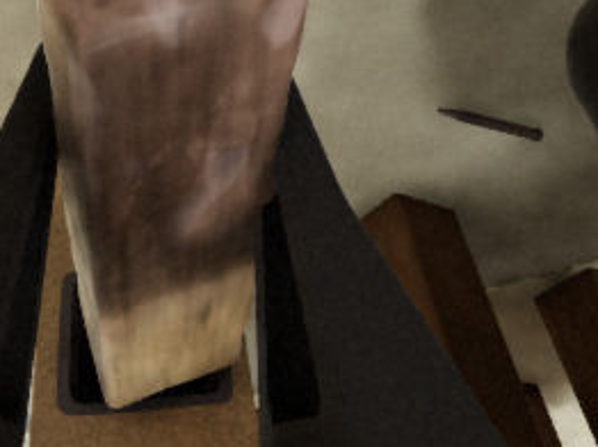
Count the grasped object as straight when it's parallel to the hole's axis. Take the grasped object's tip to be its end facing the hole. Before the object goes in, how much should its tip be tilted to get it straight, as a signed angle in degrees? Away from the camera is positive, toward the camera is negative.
-3°
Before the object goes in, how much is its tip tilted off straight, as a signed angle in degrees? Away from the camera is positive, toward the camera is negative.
+3°
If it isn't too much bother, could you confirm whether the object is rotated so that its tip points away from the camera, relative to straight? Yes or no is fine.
Yes
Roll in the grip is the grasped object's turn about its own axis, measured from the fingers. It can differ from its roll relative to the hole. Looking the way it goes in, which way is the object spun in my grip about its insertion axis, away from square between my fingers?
Counterclockwise
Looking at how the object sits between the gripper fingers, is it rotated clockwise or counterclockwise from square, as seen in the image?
Counterclockwise
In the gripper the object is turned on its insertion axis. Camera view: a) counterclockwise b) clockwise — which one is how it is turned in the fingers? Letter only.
a
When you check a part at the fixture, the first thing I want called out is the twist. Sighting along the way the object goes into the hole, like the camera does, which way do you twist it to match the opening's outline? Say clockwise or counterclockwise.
clockwise
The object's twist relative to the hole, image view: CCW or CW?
CCW
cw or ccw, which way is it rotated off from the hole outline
ccw
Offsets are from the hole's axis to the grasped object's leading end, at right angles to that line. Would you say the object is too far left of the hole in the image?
No
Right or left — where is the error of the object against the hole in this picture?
Right
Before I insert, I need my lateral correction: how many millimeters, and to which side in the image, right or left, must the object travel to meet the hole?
3.9 mm, left
